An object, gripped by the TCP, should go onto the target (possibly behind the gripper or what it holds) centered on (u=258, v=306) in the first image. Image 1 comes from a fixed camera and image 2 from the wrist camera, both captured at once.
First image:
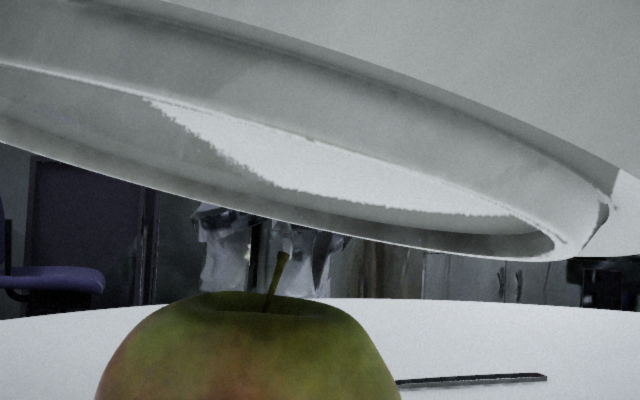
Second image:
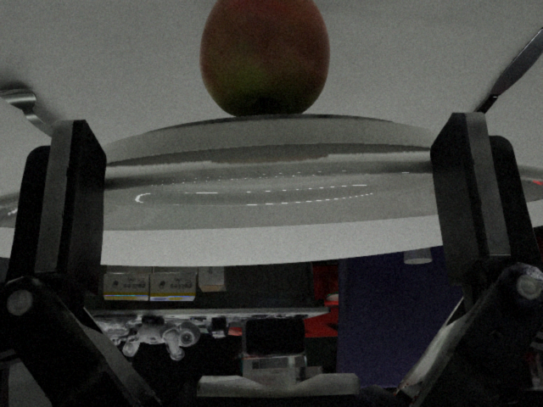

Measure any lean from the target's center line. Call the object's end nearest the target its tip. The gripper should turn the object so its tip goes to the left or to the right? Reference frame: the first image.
So the tip goes to the right.

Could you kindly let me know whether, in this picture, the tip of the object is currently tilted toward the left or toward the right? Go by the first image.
The tip is tilted toward the left.

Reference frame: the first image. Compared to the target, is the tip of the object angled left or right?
Left.

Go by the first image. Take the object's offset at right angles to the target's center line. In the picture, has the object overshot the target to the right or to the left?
It has overshot to the left.

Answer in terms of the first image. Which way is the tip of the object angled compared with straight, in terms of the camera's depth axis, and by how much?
Toward the camera, 4°

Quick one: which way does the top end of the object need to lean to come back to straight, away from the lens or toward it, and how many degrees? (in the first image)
Toward the lens, 4°

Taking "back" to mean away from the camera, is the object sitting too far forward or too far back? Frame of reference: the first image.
too far forward
